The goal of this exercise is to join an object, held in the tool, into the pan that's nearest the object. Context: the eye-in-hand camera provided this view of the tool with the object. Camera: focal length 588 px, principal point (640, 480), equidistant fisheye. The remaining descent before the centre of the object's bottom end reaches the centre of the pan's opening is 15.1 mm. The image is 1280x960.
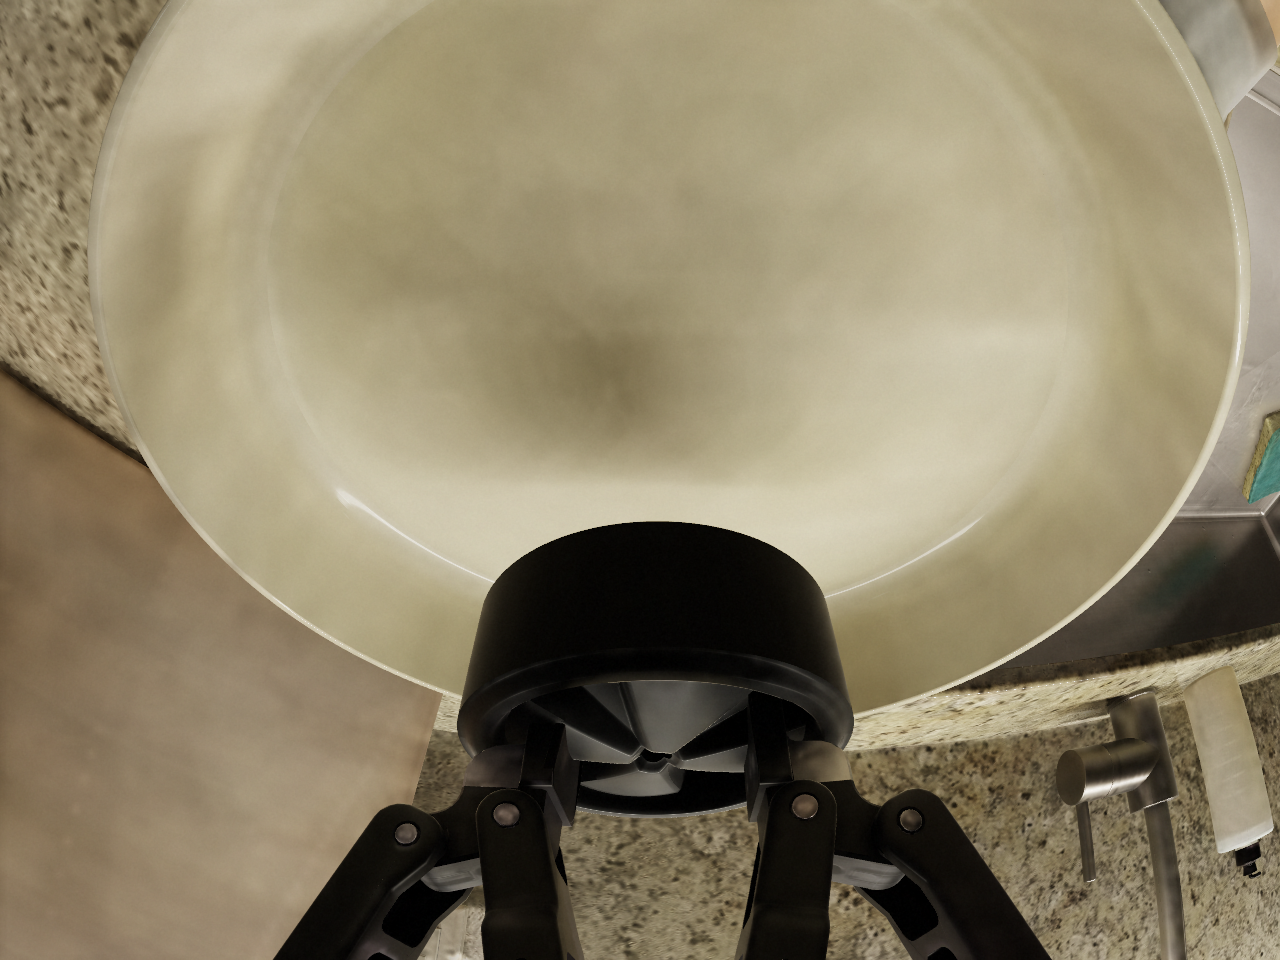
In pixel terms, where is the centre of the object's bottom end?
(654, 647)

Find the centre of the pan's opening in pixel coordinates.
(648, 554)

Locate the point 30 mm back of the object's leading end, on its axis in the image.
(655, 761)

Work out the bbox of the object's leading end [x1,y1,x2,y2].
[481, 521, 828, 725]

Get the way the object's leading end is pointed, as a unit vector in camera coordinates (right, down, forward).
[0.01, -0.63, 0.77]

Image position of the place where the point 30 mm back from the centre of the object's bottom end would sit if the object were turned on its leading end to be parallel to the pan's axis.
(646, 767)

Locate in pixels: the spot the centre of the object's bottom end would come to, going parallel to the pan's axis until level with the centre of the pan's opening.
(658, 594)

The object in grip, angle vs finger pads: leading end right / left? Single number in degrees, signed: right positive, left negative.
0

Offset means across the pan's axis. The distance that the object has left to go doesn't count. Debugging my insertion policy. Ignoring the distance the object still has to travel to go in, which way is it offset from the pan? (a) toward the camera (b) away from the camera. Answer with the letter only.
b

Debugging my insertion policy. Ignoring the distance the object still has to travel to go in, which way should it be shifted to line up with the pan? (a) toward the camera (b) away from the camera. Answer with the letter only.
a

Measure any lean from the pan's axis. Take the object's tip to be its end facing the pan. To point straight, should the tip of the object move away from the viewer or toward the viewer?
toward

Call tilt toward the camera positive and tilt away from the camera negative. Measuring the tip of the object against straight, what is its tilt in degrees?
-9°
